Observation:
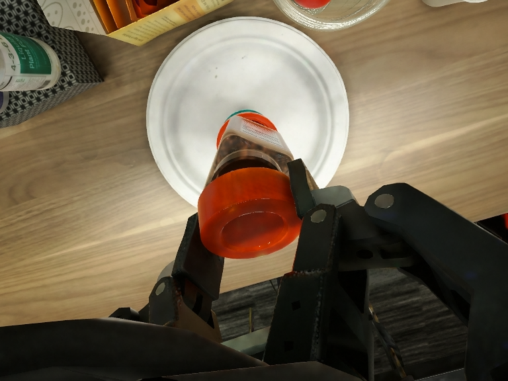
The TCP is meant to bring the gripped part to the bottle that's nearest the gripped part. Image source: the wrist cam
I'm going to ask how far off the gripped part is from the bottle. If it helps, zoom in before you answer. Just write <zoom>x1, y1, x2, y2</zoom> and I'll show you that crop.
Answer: <zoom>180, 110, 350, 280</zoom>
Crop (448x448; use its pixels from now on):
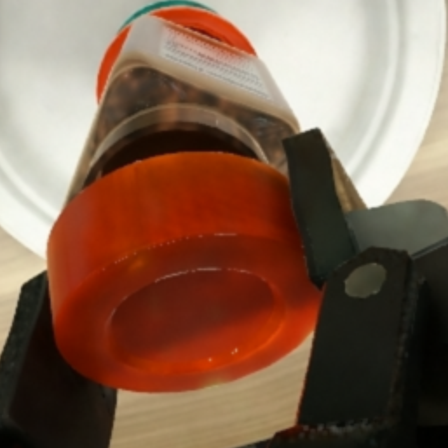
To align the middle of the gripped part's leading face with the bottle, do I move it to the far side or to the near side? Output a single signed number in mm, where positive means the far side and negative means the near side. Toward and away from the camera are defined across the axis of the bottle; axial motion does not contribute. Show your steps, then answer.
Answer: Leading end at [179, 245], bottle at [179, 221]
Gap along the axis ≈ 11.2 mm
Pushed straight on, it lands at [179, 221]
Its miss has a component of 0.2 px to the near side
Scale that way ≈ 5.15 px/mm
Offset = 0.2 / 5.15 = 0.0 mm
So: 0.0
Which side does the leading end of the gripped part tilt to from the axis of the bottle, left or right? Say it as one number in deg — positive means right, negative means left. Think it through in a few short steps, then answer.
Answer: Leading end at [179, 245]
10 mm back along its center line: [189, 293]
If it were straight, that would be at [179, 269]
The difference has a component of 10.0 px right
At about 6.31 px/mm, that's 10.0 / 6.31 = 1.6 mm
Its rear end leans asin(1.6 / 10) = 9° that way, so its leading end points left
So: -9
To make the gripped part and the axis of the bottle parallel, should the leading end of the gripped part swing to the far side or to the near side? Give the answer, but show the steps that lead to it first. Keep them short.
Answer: If it were straight, the gripped part would be seen about 23° from end-on
It's seen about 52° from end-on
Its rear end leans 52 - 23 = 29° to the far side, so its leading end points to the near side
So: far side
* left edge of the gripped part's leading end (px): [46, 261]
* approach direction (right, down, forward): [-0.02, -0.35, 0.94]
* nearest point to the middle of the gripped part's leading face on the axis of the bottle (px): [179, 245]
